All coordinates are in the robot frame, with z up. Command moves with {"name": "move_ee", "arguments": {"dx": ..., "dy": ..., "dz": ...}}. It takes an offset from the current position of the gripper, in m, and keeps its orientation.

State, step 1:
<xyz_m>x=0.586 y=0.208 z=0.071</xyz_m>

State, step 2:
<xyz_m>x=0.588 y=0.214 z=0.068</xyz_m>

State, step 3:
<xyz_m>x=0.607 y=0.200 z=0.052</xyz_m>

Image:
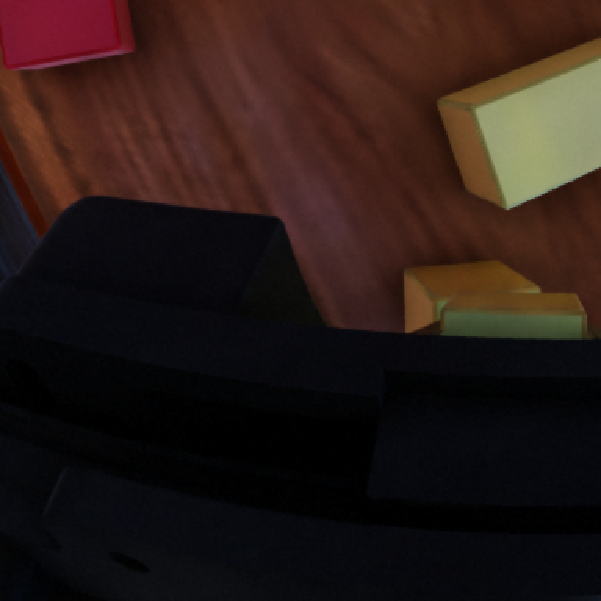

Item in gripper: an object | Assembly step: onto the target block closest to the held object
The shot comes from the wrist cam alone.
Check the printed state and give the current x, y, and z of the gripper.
x=0.607 y=0.200 z=0.052
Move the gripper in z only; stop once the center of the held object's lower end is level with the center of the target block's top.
{"name": "move_ee", "arguments": {"dx": 0.000, "dy": 0.000, "dz": -0.016}}
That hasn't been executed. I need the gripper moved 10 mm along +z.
{"name": "move_ee", "arguments": {"dx": 0.000, "dy": 0.000, "dz": 0.010}}
